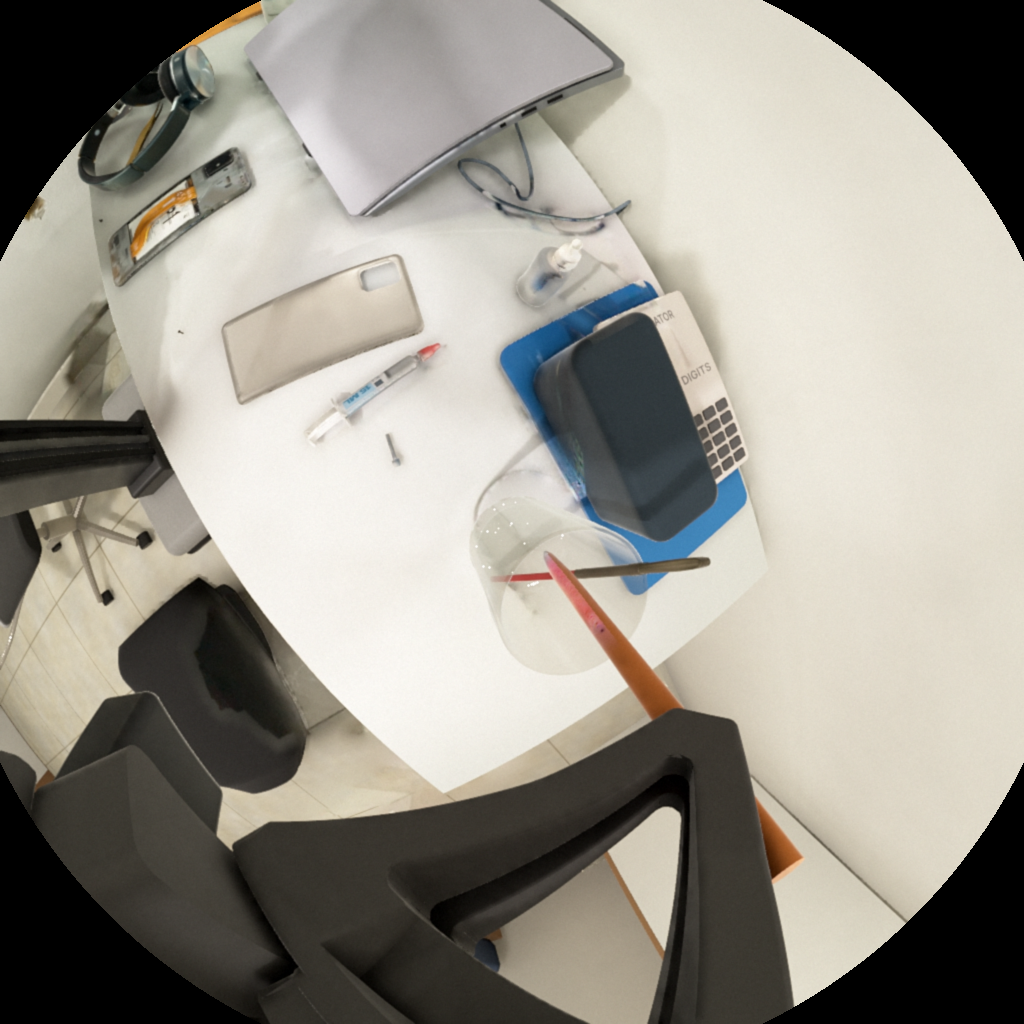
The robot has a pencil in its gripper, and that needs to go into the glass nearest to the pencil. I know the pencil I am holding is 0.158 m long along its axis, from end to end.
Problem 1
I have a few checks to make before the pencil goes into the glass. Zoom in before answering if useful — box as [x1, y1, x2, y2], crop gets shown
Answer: [200, 300, 650, 750]
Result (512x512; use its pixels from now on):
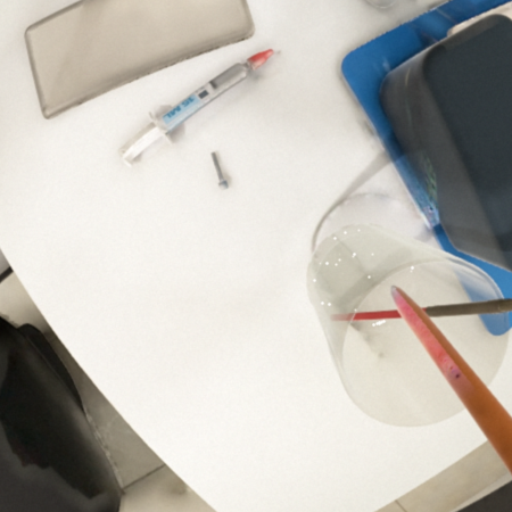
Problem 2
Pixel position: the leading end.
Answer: (392, 287)
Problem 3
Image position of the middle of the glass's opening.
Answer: (430, 349)
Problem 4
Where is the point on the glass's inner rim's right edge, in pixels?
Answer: (506, 338)
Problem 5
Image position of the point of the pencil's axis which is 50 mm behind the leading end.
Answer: (432, 339)
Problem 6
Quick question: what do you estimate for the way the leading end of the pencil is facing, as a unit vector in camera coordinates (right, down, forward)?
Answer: [-0.17, -0.23, 0.96]
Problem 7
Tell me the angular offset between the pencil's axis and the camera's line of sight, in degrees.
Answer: 24.0°
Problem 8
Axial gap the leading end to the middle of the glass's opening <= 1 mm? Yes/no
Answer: yes
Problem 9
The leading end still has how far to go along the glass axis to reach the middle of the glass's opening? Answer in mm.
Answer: 0 mm
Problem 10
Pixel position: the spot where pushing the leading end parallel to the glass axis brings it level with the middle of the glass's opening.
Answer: (392, 287)
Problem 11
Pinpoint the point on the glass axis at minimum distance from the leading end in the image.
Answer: (430, 349)
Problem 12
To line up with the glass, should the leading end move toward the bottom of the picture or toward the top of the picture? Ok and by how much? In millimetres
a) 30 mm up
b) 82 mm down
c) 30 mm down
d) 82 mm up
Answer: c
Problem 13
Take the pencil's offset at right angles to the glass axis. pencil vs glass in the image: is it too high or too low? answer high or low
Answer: high
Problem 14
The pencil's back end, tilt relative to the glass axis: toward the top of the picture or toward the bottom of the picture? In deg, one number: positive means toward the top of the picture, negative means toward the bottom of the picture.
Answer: -3.0
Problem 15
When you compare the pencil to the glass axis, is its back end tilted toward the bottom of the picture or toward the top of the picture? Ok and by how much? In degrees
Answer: down, 3.0°
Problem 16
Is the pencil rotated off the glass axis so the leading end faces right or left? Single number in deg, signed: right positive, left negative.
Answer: 3.7
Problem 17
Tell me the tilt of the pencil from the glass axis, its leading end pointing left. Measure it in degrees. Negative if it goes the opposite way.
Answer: -3.7
